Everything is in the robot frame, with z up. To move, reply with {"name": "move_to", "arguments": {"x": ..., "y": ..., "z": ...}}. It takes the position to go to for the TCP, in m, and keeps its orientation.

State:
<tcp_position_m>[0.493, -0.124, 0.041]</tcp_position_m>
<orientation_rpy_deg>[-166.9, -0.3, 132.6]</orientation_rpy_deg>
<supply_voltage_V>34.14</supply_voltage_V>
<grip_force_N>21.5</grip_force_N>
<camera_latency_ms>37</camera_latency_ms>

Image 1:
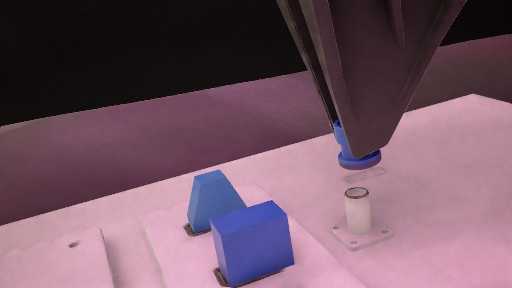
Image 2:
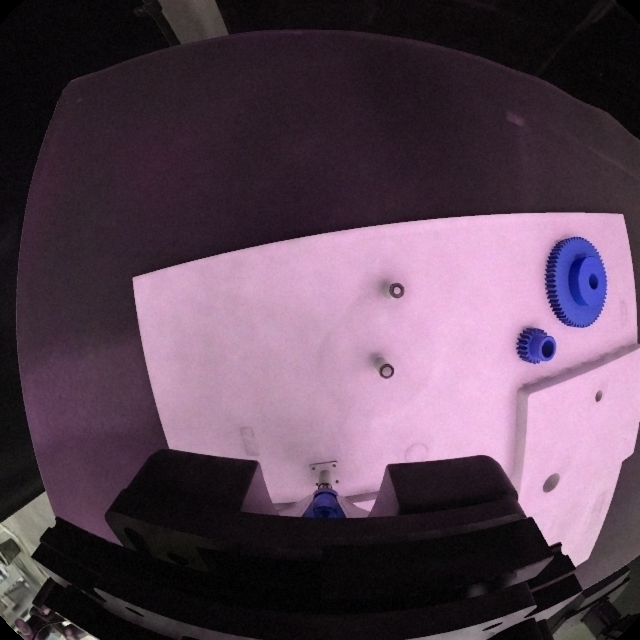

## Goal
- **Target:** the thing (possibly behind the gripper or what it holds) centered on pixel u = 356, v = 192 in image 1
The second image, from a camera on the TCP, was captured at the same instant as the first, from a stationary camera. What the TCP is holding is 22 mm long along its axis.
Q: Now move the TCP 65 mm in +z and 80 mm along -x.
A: {"name": "move_to", "arguments": {"x": 0.413, "y": -0.124, "z": 0.106}}

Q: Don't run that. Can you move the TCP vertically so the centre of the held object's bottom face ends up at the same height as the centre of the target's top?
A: {"name": "move_to", "arguments": {"x": 0.493, "y": -0.124, "z": 0.030}}
